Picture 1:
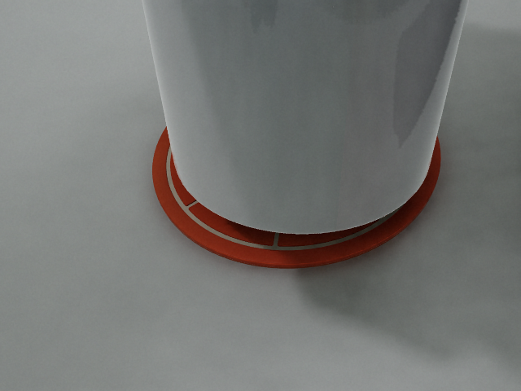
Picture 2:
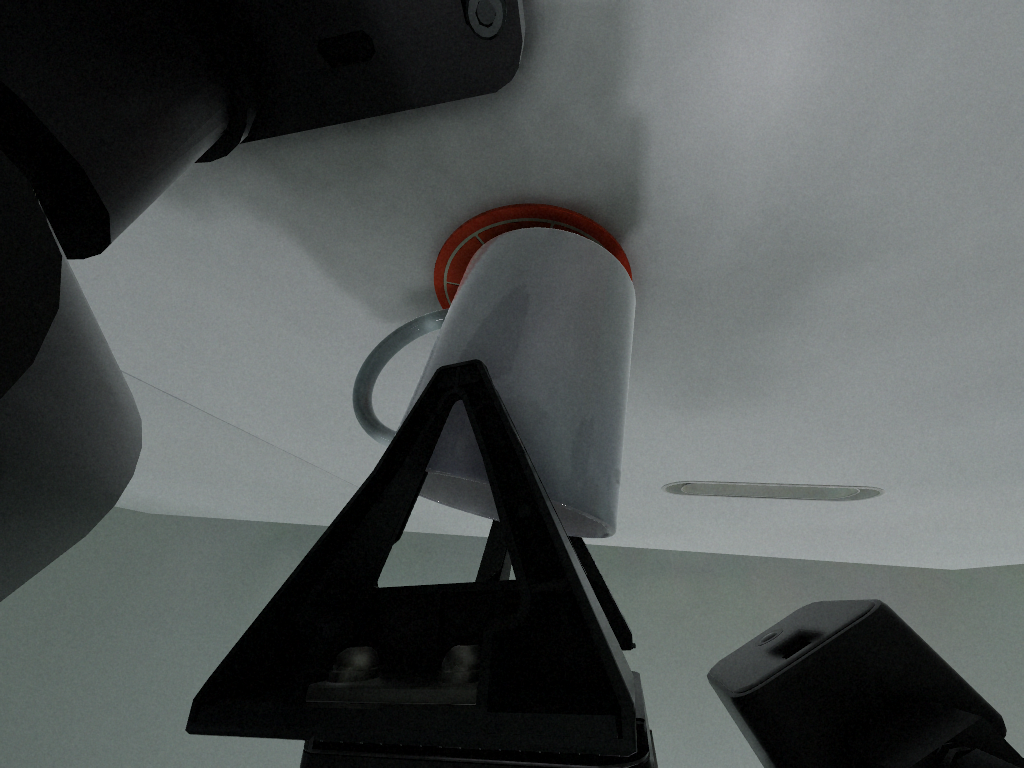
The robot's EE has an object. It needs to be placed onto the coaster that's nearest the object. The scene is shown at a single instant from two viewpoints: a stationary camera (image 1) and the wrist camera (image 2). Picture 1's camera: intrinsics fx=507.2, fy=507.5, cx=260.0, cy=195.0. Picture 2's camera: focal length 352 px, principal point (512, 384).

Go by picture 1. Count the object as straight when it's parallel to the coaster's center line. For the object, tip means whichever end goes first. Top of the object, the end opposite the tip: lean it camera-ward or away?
Camera-ward
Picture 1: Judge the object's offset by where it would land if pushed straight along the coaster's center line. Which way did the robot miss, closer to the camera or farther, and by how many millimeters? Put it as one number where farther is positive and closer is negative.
-14 mm
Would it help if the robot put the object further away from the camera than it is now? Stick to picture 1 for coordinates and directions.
Yes
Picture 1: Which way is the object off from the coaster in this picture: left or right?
right
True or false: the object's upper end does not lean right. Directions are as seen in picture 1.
false
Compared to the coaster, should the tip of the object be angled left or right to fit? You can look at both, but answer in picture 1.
Right.
